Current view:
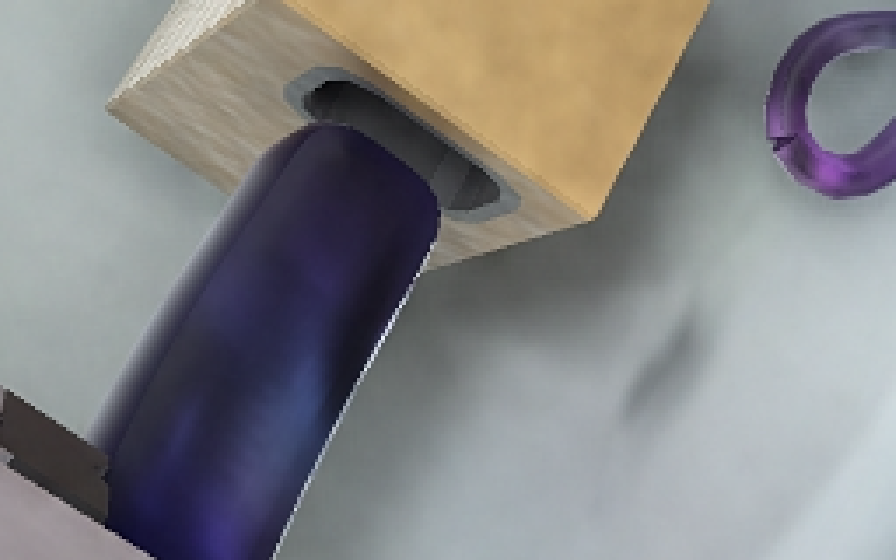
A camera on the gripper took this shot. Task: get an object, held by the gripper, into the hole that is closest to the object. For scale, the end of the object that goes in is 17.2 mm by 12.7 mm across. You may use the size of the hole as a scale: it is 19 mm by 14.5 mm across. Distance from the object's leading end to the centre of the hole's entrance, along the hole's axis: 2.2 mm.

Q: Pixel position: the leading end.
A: (371, 156)
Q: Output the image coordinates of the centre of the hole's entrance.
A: (400, 147)
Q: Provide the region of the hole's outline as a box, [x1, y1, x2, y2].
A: [302, 79, 502, 211]
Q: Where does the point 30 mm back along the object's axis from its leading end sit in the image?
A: (203, 448)
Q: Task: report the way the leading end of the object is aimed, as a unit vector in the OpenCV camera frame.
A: [0.43, -0.75, 0.50]
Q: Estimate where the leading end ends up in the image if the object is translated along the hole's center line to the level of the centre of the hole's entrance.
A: (383, 137)
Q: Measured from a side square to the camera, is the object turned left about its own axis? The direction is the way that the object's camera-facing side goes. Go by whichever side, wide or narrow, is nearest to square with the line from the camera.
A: no
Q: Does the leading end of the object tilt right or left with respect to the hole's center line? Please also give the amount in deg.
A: left, 1°
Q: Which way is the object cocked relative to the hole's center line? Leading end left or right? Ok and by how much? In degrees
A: left, 1°
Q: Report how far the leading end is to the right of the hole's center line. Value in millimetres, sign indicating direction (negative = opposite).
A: -2
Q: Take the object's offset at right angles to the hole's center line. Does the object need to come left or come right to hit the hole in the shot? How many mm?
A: Right, 2 mm
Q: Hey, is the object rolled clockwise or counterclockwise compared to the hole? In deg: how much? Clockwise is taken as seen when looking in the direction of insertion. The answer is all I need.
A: clockwise, 1°
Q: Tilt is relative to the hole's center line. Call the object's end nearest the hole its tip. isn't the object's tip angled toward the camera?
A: no
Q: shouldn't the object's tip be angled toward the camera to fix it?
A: yes
